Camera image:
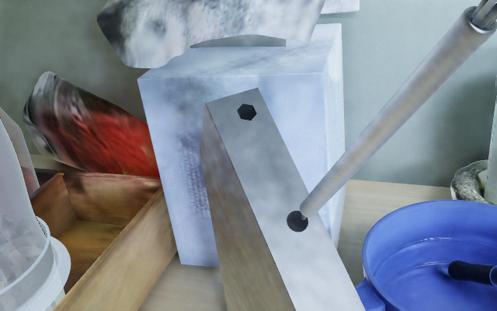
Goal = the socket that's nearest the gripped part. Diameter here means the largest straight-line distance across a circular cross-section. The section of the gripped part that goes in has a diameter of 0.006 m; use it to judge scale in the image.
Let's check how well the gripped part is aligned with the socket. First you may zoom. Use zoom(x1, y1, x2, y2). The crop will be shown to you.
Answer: zoom(250, 160, 350, 260)
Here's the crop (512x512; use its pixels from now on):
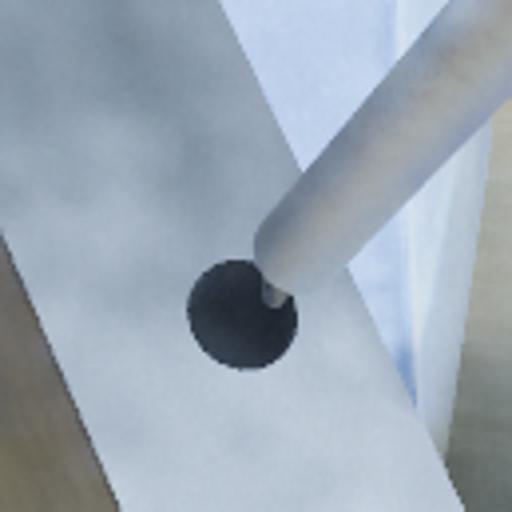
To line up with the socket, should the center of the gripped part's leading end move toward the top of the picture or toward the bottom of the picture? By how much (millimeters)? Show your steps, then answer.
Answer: Leading end at x=271, y=278, socket at x=242, y=314
Gap along the axis ≈ 8.3 mm
Pushed straight in, it lands at x=242, y=312
Its miss has a component of 1.9 px toward the top of the picture
Scale that way ≈ 13.63 px/mm
Offset = 1.9 / 13.63 = 0.1 mm
=> Down, 0.1 mm
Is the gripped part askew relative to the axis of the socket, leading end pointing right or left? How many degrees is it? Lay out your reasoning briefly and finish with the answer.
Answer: Leading end at x=271, y=278
30 mm back along its center line: x=424, y=110
If it were straight, that would be at x=400, y=125
The difference has a component of 25.4 px right
At about 16.79 px/mm, that's 25.4 / 16.79 = 1.5 mm
Its rear end leans asin(1.5 / 30) = 3° that way, so its leading end points left
=> Left, 3°
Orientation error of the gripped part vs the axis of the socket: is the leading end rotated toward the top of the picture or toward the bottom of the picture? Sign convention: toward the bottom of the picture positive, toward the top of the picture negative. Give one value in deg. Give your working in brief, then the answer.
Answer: Leading end at x=271, y=278
30 mm back along its center line: x=424, y=110
If it were straight, that would be at x=400, y=125
The difference has a component of 16.7 px toward the top of the picture
At about 16.42 px/mm, that's 16.7 / 16.42 = 1.0 mm
Its rear end leans asin(1.0 / 30) = 2° that way, so its leading end points toward the bottom of the picture
=> +2
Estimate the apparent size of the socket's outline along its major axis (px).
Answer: 115 px
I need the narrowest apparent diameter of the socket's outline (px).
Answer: 105 px
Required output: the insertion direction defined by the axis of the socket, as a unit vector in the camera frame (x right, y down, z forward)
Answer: [-0.14, 0.40, 0.90]
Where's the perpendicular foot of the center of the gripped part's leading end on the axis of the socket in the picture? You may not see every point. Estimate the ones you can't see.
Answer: x=271, y=280
